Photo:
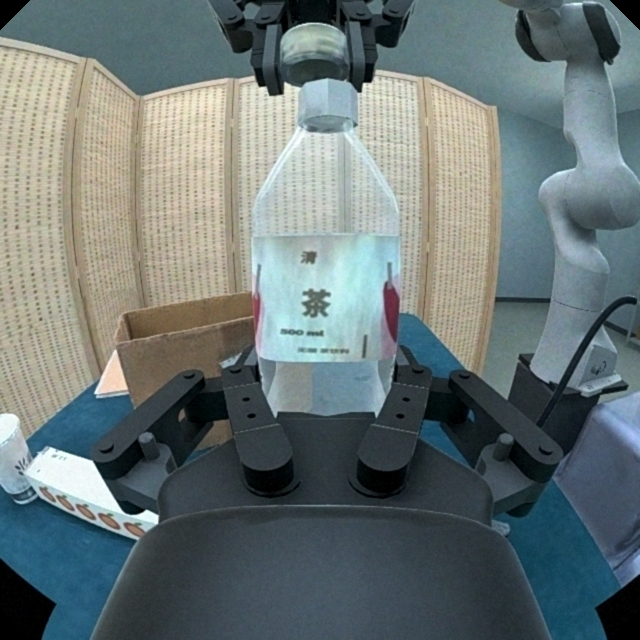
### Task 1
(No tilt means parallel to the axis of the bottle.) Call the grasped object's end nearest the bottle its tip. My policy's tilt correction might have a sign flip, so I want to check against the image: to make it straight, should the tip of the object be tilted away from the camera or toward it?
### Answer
The tip should be tilted away from the camera.
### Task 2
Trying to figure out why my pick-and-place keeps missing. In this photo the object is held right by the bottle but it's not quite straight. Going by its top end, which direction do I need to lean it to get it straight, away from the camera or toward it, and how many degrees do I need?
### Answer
Toward the camera, 3°
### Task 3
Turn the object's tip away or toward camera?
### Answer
away
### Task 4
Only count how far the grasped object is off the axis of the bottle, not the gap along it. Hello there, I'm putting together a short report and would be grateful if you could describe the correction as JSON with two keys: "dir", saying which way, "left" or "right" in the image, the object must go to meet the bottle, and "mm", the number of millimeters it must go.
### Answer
{"dir": "right", "mm": 6}
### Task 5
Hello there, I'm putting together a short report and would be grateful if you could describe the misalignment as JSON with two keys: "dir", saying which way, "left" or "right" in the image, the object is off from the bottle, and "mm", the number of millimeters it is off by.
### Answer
{"dir": "left", "mm": 6}
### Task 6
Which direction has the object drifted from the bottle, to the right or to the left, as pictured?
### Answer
It has drifted to the left.
